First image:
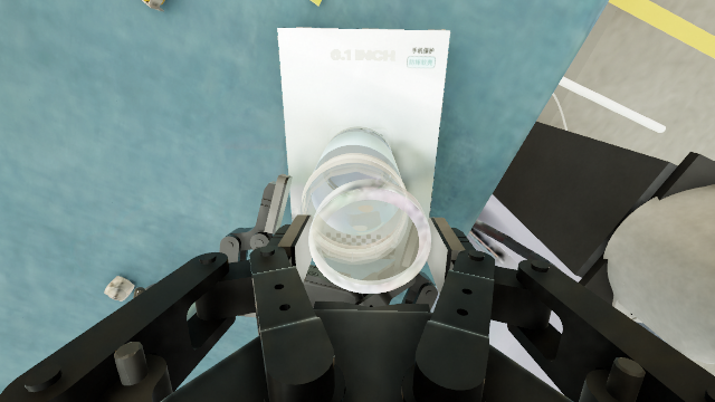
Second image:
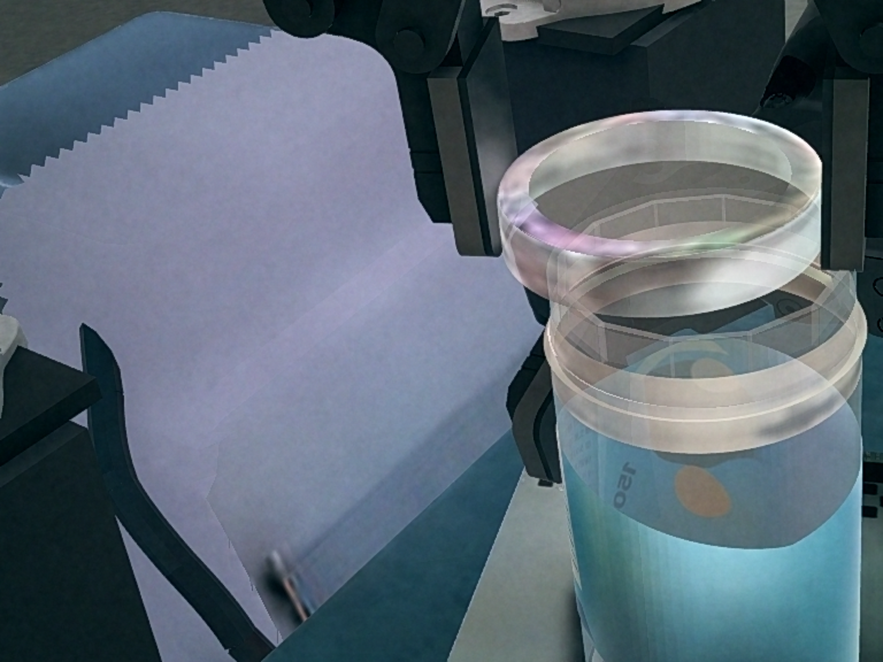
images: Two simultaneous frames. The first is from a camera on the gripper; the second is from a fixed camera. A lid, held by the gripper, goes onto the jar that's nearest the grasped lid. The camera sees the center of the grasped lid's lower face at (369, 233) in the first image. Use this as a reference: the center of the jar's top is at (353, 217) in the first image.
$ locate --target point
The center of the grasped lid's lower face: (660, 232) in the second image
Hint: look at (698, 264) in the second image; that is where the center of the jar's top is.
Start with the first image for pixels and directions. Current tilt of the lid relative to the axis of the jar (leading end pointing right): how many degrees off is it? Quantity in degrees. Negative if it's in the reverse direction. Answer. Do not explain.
0
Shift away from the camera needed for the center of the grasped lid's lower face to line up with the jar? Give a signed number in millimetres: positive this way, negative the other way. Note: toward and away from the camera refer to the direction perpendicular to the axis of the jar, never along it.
-8
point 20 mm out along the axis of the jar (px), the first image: (352, 238)
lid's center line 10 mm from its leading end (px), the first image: (369, 244)
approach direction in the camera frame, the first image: [0.02, -0.39, 0.92]
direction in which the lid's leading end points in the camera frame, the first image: [0.02, -0.39, 0.92]
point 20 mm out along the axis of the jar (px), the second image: (693, 157)
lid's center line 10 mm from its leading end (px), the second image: (657, 181)
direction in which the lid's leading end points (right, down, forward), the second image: [0.13, 0.84, 0.53]
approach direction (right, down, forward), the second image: [0.14, 0.84, 0.52]
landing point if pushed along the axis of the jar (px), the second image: (661, 239)
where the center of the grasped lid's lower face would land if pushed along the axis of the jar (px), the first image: (369, 232)
